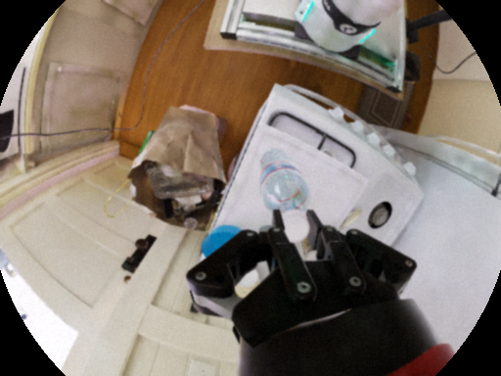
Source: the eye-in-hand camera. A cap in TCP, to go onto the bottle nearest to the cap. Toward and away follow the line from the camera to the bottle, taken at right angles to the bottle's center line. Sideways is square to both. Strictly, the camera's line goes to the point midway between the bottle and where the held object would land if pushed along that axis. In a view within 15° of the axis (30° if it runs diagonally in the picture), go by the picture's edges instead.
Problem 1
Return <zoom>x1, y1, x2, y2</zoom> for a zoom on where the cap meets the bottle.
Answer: <zoom>240, 150, 340, 250</zoom>
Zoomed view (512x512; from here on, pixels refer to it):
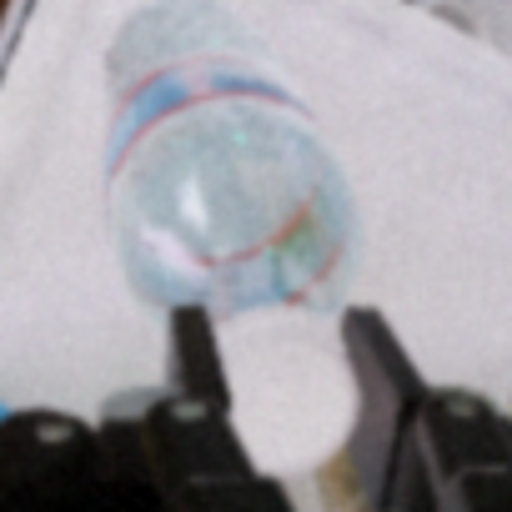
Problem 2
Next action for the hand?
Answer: Tilt the cap's rear end 6° away from the viewer, pivoting on its leading end. Move the cap 2 mm to the right and 3 mm away from the viewer. Then push it straight on.
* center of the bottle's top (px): (273, 343)
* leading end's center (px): (271, 373)
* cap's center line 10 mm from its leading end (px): (280, 401)
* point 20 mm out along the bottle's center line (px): (292, 403)
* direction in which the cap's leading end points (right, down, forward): [0.06, -0.31, 0.95]
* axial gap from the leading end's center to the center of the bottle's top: 14 mm
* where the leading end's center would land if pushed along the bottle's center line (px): (260, 334)
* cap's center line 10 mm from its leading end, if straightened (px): (281, 406)
